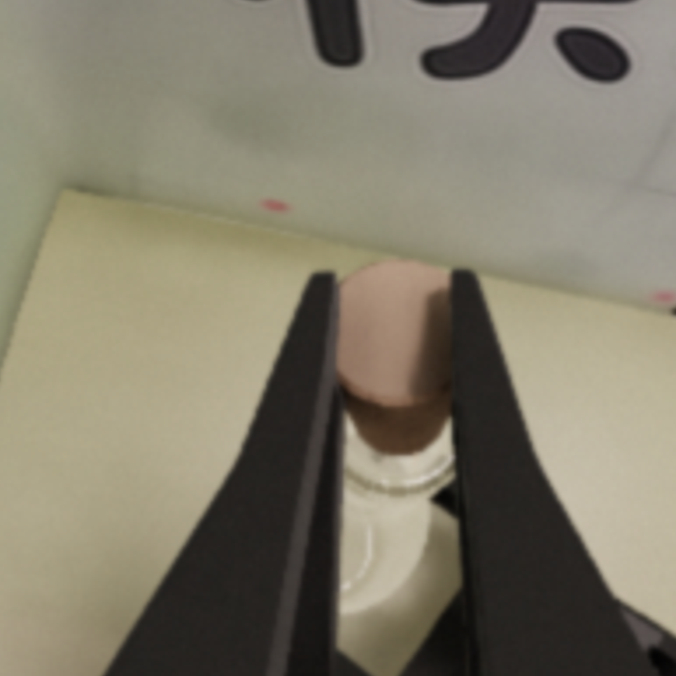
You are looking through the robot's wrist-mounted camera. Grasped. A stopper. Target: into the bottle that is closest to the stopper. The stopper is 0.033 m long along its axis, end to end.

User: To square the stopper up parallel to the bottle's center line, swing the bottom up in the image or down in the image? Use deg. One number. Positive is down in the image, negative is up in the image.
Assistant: -8
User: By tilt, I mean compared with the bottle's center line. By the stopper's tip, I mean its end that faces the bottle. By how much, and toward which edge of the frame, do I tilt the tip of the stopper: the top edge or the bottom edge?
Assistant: 8° toward the top edge
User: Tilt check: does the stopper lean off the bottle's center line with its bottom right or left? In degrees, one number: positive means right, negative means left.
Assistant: 8
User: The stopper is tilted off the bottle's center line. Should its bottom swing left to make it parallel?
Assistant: Yes
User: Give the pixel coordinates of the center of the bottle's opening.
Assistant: (398,417)
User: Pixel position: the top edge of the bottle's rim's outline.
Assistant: (398,357)
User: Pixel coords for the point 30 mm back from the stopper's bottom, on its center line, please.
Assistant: (398,337)
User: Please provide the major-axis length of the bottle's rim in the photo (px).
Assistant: 125 px
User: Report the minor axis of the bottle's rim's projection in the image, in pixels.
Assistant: 118 px
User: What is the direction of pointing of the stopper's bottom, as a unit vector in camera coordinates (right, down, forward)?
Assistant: [0.01, 0.49, 0.87]
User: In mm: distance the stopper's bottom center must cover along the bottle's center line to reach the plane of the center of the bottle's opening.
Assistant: Hard to tell from nearly end-on: about 0 to 11 mm. A look from the side would settle it.
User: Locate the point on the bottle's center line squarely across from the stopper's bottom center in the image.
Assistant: (400,413)
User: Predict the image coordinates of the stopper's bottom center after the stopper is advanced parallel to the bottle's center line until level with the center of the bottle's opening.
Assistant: (397,415)
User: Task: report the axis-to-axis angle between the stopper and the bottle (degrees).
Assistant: 11°
